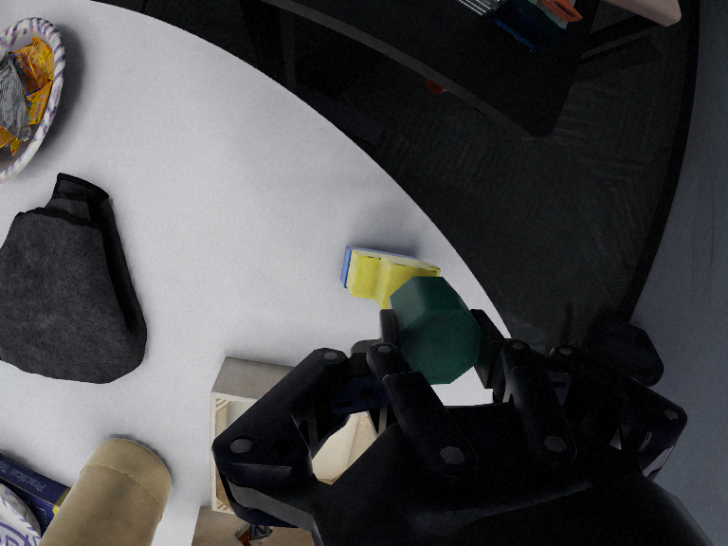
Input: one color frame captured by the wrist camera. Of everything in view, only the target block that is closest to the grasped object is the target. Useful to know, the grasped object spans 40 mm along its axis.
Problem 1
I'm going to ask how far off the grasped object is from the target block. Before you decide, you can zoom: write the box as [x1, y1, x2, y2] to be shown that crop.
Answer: [370, 220, 520, 370]
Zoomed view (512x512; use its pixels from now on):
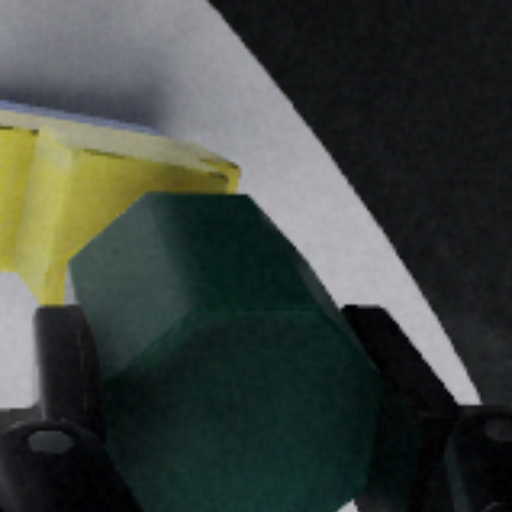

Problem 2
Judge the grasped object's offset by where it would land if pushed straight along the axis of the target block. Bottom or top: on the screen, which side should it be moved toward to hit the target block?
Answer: top

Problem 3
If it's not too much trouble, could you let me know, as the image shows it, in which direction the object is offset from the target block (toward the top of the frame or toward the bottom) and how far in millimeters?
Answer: Toward the bottom of the frame, 1.5 mm

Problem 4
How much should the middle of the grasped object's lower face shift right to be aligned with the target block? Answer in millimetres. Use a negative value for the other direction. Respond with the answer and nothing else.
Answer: 2.5

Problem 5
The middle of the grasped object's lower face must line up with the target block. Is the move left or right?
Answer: right

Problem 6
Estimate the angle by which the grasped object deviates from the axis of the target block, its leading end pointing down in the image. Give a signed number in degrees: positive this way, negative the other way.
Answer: -8

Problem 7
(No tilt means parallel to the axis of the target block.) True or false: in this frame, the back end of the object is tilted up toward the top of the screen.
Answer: False
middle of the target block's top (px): [137, 243]
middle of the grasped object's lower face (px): [183, 306]
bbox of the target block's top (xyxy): [37, 145, 234, 334]
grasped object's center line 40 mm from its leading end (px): [236, 443]
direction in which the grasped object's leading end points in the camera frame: [-0.02, -0.33, 0.94]
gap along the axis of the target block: 32.5 mm
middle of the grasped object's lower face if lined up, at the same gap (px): [199, 296]
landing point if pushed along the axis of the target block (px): [123, 252]
